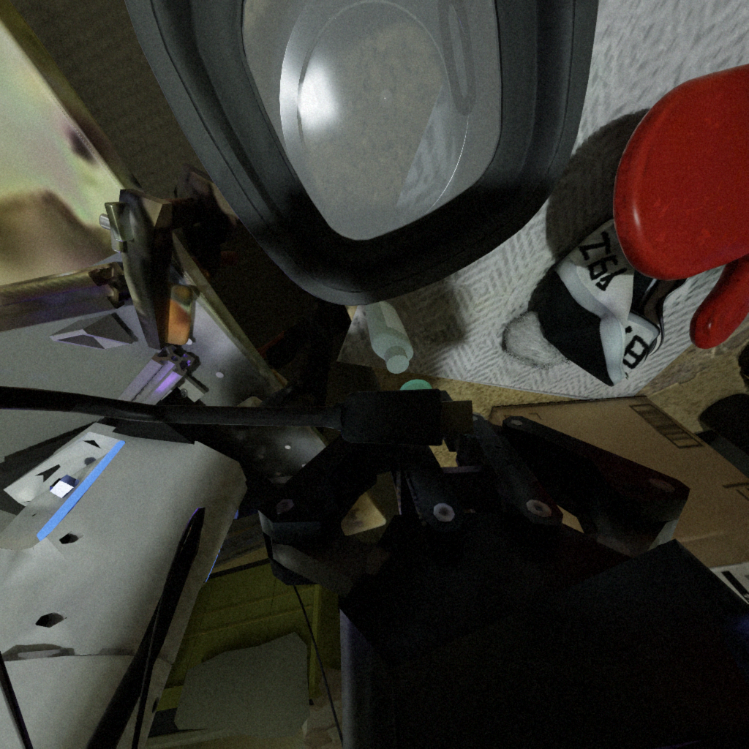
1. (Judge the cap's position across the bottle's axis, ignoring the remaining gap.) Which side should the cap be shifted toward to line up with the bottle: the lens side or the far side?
the lens side

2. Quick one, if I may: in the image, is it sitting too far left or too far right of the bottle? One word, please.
right

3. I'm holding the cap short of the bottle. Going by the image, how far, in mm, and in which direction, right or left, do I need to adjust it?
5.9 mm, left

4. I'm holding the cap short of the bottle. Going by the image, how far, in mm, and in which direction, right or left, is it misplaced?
5.9 mm, right
